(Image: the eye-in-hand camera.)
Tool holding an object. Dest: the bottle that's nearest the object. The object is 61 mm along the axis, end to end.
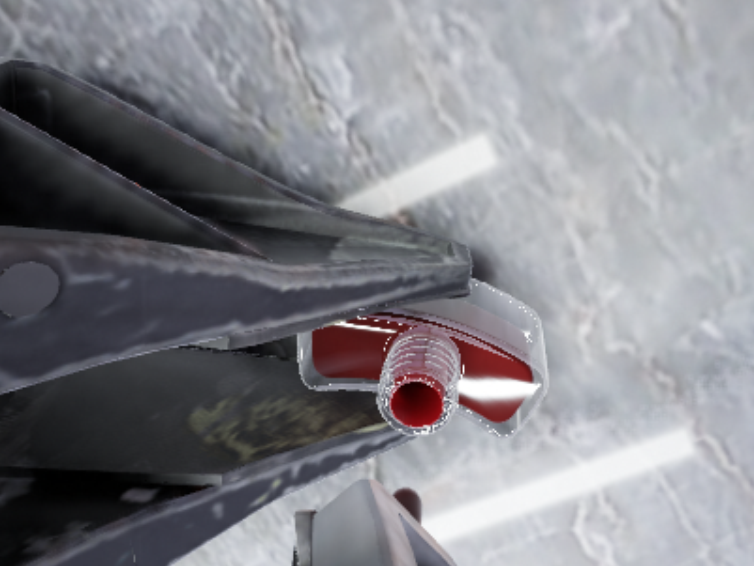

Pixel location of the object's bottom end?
(405, 498)
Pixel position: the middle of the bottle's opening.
(416, 404)
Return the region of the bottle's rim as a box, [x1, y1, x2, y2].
[391, 381, 442, 427]
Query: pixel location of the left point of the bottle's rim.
(391, 401)
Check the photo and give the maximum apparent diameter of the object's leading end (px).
34
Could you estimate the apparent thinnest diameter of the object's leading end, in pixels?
28
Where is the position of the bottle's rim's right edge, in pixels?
(441, 408)
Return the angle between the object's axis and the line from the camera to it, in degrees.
32
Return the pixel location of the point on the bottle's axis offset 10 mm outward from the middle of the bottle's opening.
(412, 437)
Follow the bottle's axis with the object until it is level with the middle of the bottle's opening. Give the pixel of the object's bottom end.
(419, 392)
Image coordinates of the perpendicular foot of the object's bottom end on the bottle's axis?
(401, 512)
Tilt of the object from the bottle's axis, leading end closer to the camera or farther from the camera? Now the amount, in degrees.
Can't tell exactly from this view: somewhere between 14 deg closer and 22 deg farther. A closer look or another angle would help.
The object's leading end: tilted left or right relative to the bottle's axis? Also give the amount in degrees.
Can't tell exactly from this view: somewhere between 32 deg left and 4 deg right. A closer look or another angle would help.
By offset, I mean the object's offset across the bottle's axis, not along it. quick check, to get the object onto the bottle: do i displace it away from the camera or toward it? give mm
away from the camera, 2 mm
